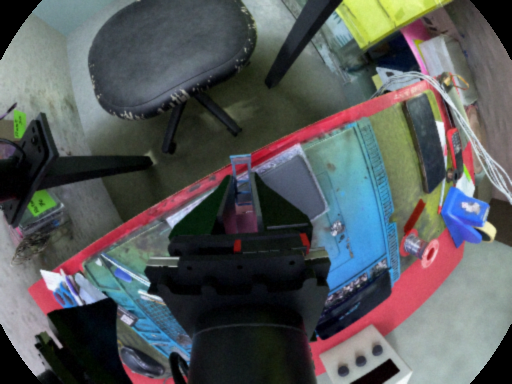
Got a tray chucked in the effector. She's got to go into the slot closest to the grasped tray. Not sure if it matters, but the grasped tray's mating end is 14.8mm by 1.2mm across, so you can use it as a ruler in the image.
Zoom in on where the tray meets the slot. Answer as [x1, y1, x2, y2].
[210, 140, 310, 240]
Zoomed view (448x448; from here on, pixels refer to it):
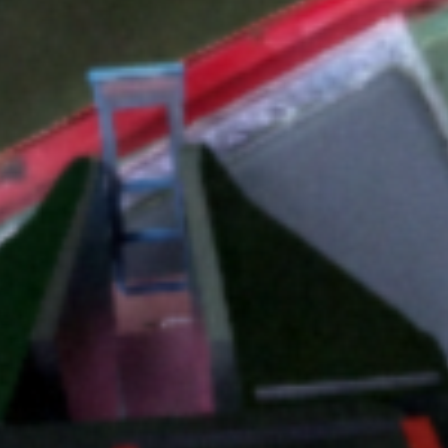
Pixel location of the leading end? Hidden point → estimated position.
[156, 292]
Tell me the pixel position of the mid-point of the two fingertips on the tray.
[149, 214]
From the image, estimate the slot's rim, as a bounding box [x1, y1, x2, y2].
[148, 313, 233, 325]
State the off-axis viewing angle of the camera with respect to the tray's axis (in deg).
67°
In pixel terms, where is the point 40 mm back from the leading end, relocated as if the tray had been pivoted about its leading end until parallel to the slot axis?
[137, 76]
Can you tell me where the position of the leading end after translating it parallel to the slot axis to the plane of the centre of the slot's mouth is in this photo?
[159, 318]
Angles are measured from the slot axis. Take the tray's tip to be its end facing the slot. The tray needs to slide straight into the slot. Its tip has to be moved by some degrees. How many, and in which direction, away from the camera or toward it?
9 degrees, toward the camera.
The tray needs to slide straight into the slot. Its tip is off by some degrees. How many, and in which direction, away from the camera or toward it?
9 degrees, away from the camera.
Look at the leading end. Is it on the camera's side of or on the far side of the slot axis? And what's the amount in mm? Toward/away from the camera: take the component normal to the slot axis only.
Hard to tell from this view: somewhere between 7.0 mm to the camera's side and 6.0 mm to the far side. I'd look again from closer, or from another side.
